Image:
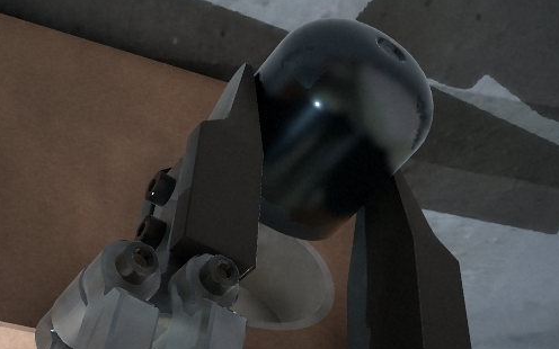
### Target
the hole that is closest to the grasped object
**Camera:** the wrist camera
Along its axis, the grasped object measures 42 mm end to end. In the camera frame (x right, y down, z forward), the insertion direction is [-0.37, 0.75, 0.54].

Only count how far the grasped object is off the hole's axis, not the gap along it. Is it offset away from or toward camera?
Away

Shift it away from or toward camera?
Toward

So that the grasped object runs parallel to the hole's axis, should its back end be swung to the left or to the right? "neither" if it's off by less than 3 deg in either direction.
left

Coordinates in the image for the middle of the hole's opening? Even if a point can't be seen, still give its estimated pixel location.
(247, 263)

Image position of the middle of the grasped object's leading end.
(272, 181)

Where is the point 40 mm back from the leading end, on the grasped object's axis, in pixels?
(385, 55)

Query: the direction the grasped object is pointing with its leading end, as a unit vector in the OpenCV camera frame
[-0.56, 0.66, 0.51]

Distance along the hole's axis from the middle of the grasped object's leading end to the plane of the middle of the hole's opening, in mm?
15.0 mm

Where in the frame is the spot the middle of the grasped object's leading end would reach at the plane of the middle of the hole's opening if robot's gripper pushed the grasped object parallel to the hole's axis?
(248, 228)

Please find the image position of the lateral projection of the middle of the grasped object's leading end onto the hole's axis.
(273, 216)
